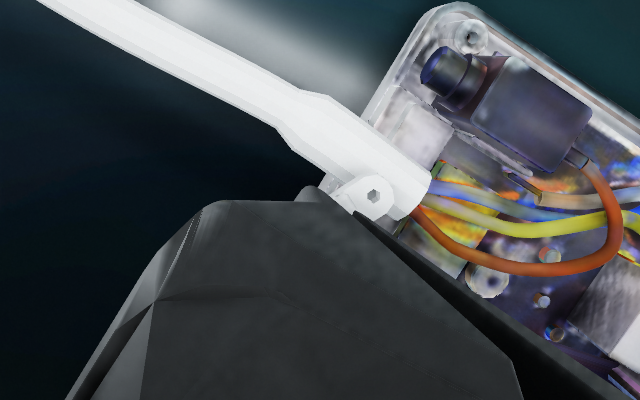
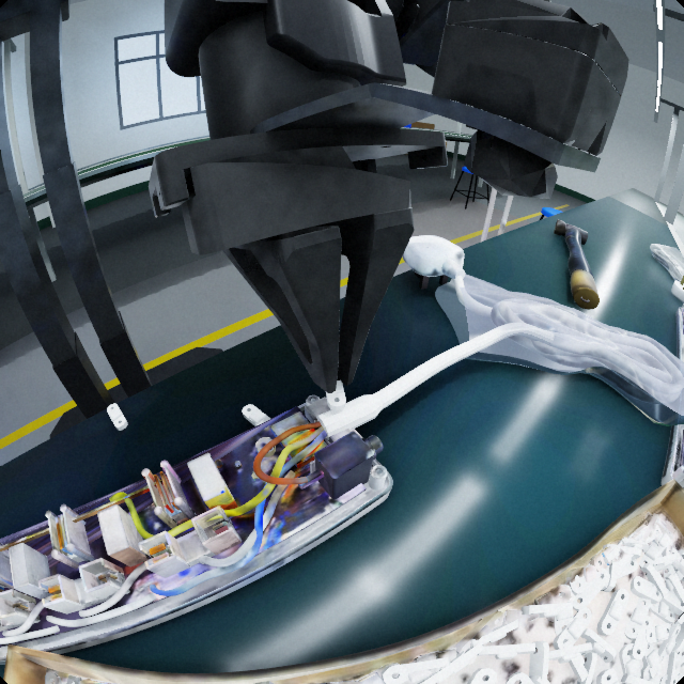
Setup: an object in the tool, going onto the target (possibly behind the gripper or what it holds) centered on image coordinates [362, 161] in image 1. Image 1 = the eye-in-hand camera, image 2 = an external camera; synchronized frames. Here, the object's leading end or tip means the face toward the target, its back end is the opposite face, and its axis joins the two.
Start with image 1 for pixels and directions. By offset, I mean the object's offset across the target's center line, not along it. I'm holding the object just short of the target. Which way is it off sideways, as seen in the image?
Left.
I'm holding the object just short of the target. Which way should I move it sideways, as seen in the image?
Right.
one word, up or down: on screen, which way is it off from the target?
down
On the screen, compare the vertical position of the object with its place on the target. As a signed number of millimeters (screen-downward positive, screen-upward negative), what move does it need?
-9.3 mm
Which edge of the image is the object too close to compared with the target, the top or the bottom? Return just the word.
bottom
